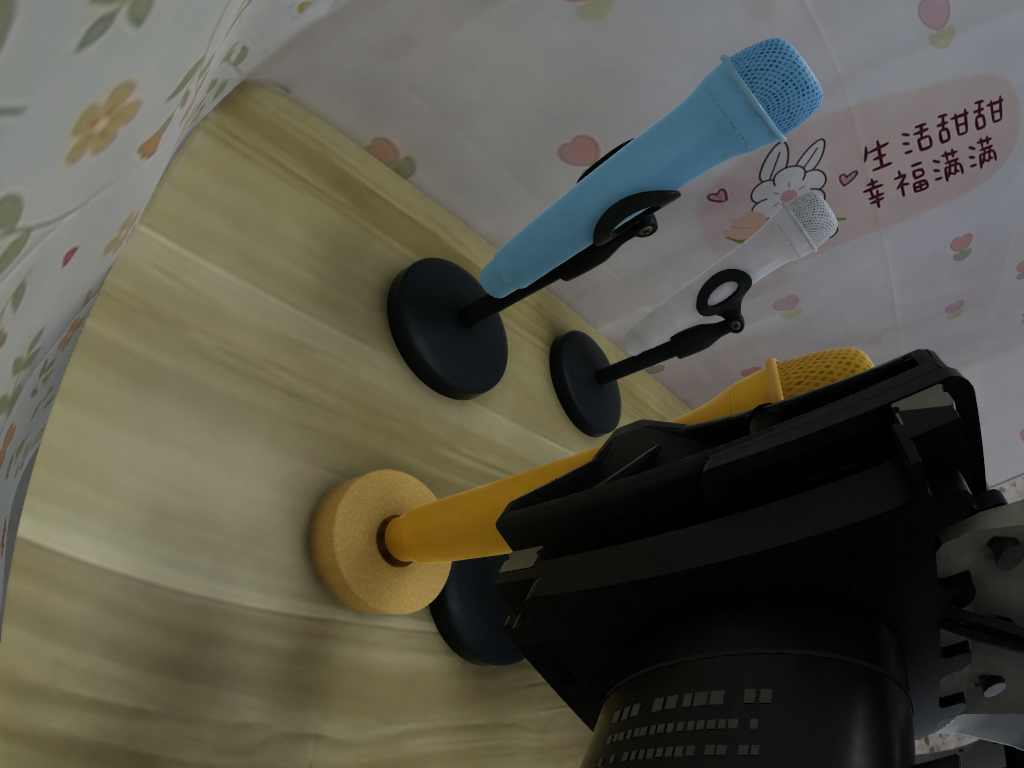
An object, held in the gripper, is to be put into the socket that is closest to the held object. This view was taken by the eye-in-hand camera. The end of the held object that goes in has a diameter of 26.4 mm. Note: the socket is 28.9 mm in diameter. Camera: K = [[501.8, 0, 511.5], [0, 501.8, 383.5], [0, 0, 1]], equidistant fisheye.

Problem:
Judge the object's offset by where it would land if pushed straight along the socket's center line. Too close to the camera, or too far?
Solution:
Too far.
